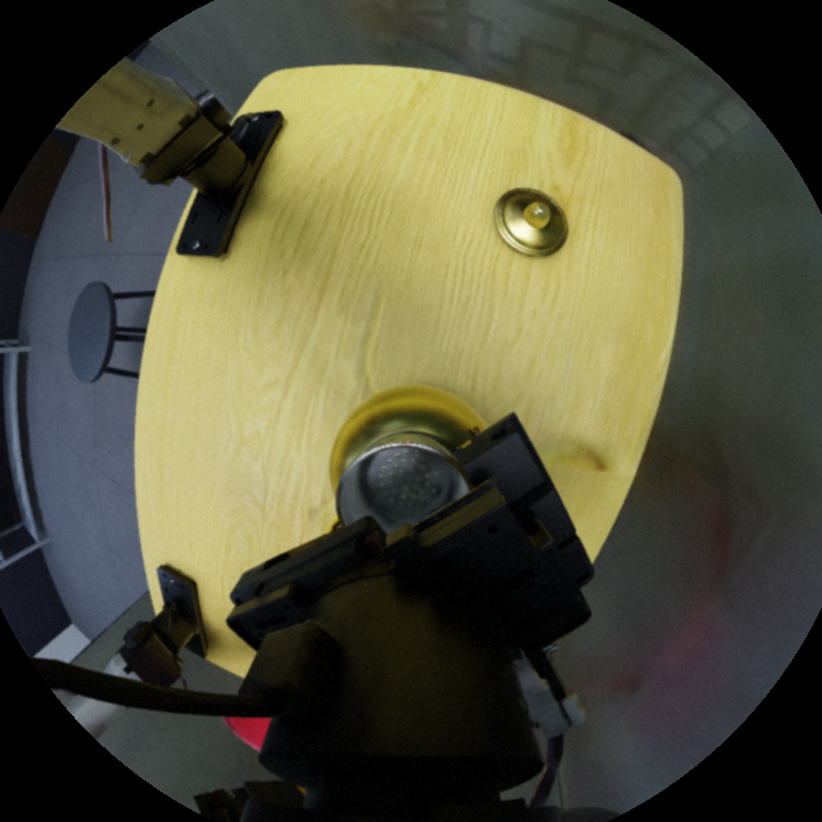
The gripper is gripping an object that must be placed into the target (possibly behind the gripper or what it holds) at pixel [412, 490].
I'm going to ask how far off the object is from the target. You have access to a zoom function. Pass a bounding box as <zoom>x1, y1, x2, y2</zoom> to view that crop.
<zoom>290, 340, 520, 570</zoom>
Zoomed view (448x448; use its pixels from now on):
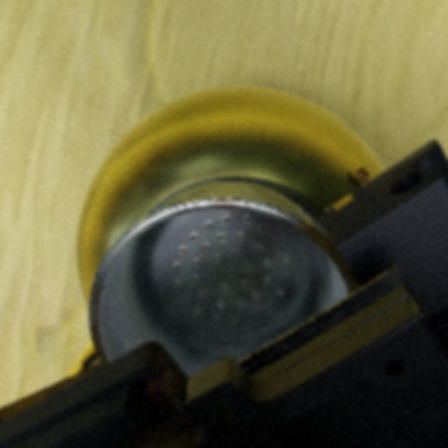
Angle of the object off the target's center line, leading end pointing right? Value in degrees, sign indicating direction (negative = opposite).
-0.4
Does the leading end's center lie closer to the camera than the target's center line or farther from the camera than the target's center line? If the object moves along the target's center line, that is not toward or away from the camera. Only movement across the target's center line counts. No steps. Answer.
closer
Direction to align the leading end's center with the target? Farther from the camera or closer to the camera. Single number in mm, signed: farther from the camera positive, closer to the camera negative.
+7.1
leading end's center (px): (230, 273)
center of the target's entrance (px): (237, 291)
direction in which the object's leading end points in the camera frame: [0.03, -0.14, 0.99]
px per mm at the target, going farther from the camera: 2.7
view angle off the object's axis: 21.0°
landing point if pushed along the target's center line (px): (230, 271)
